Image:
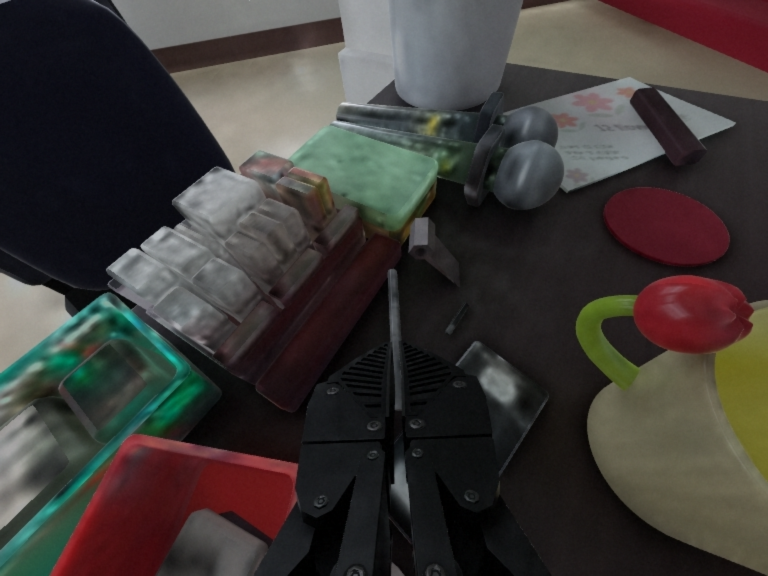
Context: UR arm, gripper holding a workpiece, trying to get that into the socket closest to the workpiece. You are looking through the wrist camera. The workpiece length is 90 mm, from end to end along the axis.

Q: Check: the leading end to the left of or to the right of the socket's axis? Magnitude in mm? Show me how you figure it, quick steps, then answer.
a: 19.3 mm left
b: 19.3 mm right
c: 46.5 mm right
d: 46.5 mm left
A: Leading end at (392, 271), socket at (421, 252)
Gap along the axis ≈ 12.1 mm
Pushed straight in, it lands at (393, 257)
Its miss has a component of 27.4 px to the left
Scale that way ≈ 1.42 px/mm
Offset = 27.4 / 1.42 = 19.3 mm
Final answer: a

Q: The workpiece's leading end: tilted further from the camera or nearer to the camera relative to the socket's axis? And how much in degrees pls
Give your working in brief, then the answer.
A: If it were straight, the workpiece would be seen about 55° from end-on
It's seen about 54° from end-on
Its tail end leans 55 - 54 = 1° nearer to the camera, so its leading end points further from the camera
Final answer: Further, 1 degree

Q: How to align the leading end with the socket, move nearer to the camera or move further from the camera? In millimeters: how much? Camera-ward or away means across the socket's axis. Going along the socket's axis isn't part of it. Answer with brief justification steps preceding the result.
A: Leading end at (392, 271), socket at (421, 252)
Gap along the axis ≈ 12.1 mm
Pushed straight in, it lands at (393, 257)
Its miss has a component of 6.6 px further from the camera
Scale that way ≈ 0.88 px/mm
Offset = 6.6 / 0.88 = 7.5 mm
Final answer: Nearer, 7.5 mm

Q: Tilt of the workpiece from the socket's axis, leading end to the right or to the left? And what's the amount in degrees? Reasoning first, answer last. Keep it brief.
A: Leading end at (392, 271)
50 mm back along its center line: (395, 338)
If it were straight, that would be at (385, 338)
The difference has a component of 10.7 px to the right
At about 1.66 px/mm, that's 10.7 / 1.66 = 6.4 mm
Its tail end leans asin(6.4 / 50) = 7° that way, so its leading end points to the left
Final answer: Left, 7 degrees
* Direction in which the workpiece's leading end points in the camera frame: [-0.03, -0.84, 0.55]
